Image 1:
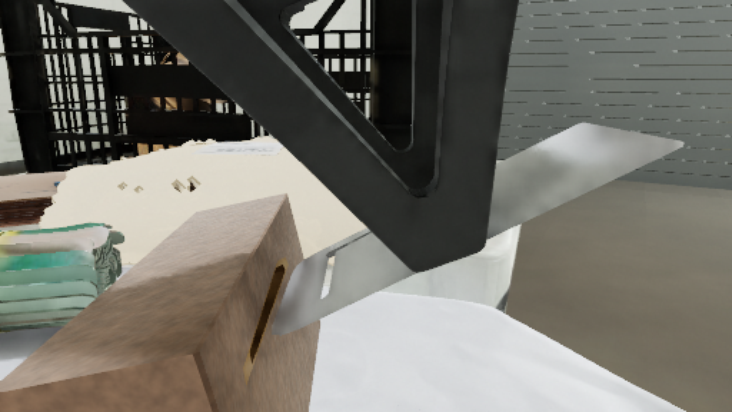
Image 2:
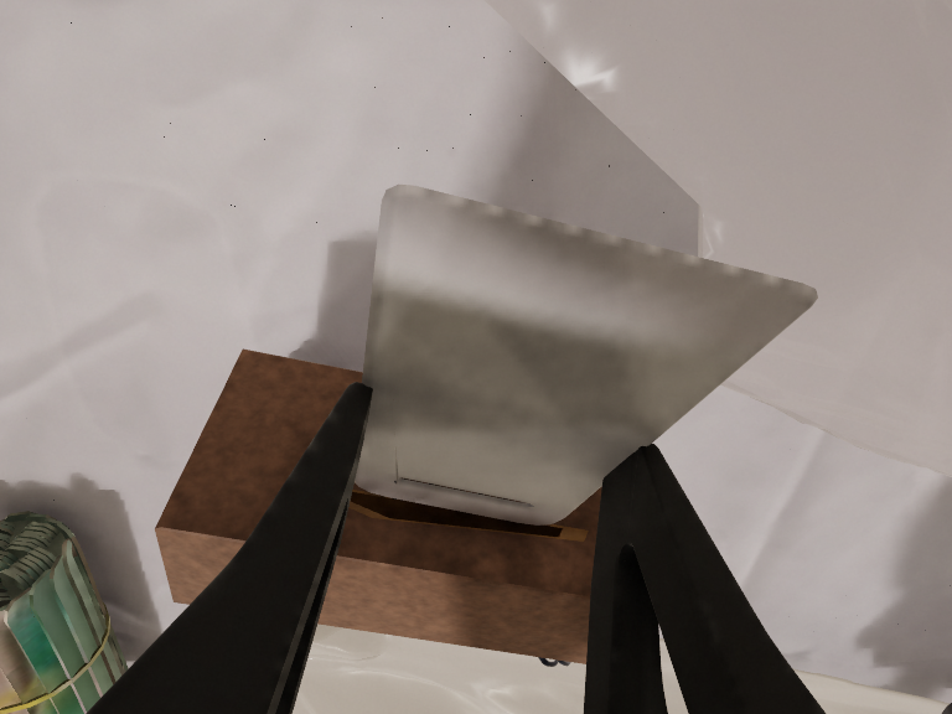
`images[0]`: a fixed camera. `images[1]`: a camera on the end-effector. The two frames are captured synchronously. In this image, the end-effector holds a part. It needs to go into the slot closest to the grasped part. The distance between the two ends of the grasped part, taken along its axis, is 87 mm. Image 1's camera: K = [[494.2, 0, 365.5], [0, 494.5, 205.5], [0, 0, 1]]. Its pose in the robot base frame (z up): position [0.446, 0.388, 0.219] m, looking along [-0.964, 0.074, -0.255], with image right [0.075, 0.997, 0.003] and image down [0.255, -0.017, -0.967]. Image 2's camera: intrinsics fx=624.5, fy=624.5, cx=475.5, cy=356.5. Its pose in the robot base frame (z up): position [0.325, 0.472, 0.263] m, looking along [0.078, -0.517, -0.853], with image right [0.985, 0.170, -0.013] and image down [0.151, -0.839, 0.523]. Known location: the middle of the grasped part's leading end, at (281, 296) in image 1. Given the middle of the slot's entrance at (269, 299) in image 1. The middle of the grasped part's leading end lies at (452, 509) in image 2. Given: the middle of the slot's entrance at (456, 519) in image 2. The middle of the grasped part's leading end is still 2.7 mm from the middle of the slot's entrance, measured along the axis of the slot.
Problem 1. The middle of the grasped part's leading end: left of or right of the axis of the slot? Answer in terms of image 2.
Left
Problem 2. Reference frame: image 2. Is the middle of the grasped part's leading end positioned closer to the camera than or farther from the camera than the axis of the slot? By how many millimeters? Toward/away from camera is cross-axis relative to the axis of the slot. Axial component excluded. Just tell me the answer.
Farther, 0.2 mm
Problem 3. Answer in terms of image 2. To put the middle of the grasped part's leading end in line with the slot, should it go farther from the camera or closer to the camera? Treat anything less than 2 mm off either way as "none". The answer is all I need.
none
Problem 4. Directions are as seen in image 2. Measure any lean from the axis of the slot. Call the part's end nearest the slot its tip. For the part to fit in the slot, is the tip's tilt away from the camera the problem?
Yes
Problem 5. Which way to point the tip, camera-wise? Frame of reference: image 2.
Toward the camera.
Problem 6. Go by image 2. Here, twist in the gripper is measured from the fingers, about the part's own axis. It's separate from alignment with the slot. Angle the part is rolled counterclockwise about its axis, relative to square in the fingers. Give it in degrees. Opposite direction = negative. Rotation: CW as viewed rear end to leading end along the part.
-1
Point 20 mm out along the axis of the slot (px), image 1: (352, 282)
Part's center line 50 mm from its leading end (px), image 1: (473, 203)
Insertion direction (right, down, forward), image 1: [-0.98, 0.20, 0.03]
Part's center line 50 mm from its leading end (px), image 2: (515, 408)
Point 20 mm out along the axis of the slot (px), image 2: (477, 464)
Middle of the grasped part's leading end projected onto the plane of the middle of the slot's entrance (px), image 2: (450, 516)
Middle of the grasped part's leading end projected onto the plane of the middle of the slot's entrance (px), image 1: (270, 298)
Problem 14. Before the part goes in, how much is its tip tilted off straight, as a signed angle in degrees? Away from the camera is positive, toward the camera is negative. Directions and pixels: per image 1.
+7°
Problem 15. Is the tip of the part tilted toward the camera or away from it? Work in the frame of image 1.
away
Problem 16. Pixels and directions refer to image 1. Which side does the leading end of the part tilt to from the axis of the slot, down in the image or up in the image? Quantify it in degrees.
Down, 14°
